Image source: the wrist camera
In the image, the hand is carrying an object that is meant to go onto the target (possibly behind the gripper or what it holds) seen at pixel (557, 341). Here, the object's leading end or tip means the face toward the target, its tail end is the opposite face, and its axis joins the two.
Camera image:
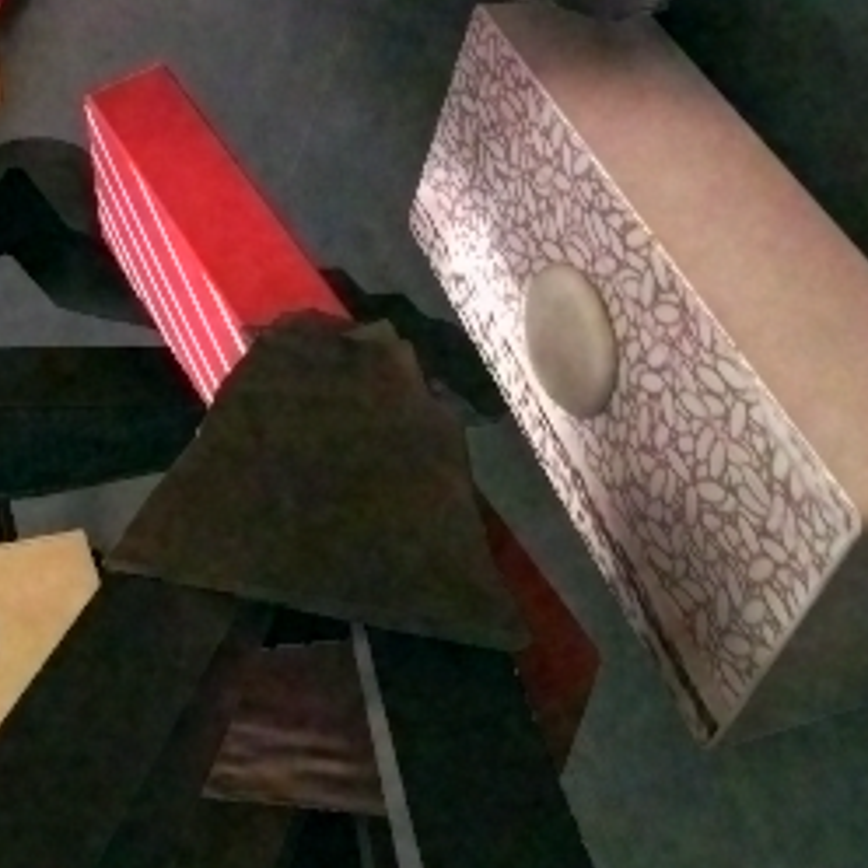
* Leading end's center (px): [338, 375]
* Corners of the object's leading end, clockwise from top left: [160, 56], [610, 655], [563, 777], [172, 204]
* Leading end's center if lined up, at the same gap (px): [352, 376]
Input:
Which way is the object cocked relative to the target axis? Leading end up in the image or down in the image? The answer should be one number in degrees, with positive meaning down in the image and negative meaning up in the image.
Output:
-16
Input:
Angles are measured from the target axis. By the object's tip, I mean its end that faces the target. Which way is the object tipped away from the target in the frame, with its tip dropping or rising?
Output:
rising
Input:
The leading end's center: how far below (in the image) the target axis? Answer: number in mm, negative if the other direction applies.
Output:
-0.3
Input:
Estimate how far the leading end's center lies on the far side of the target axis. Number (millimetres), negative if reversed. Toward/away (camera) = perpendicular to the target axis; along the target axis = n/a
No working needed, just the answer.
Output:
3.4
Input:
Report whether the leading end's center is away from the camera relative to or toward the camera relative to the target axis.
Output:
Away
